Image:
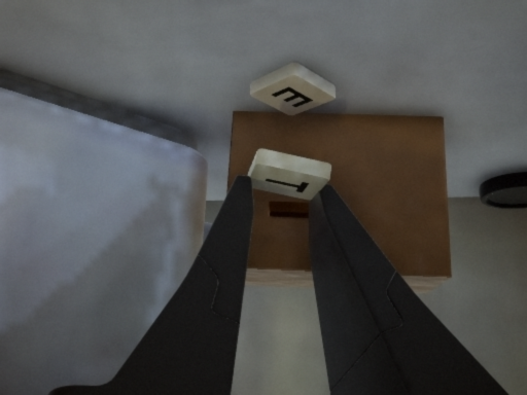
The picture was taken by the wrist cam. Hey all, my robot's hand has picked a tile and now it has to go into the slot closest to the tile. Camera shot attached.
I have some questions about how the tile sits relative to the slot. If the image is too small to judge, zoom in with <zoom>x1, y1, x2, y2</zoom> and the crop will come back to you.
<zoom>220, 90, 390, 260</zoom>
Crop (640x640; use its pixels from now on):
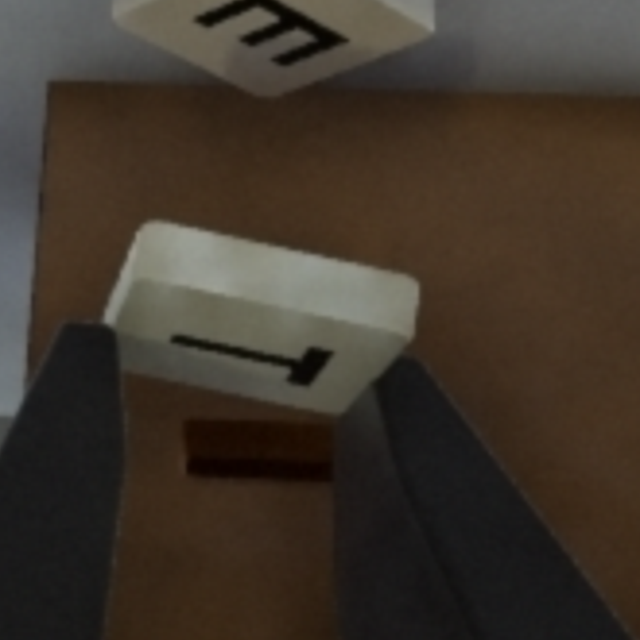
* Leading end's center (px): (225, 365)
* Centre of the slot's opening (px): (296, 451)
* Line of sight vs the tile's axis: 21°
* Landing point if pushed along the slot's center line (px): (229, 461)
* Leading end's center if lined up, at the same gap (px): (302, 353)
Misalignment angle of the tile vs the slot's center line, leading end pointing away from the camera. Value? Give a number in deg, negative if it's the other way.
1
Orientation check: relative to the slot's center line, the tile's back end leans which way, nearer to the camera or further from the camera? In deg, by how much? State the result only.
1° nearer
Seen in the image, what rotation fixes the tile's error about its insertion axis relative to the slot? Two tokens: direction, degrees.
anticlockwise 6
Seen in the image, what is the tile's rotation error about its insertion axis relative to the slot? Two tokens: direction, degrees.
clockwise 6
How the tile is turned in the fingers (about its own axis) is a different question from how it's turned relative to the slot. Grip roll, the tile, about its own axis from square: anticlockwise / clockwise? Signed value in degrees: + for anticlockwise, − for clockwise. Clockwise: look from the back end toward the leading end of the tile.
-7
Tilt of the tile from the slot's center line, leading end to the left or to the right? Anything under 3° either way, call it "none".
Left
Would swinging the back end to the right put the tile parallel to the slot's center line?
No
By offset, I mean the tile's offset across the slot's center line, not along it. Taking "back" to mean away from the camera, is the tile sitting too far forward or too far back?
too far forward
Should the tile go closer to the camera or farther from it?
Farther
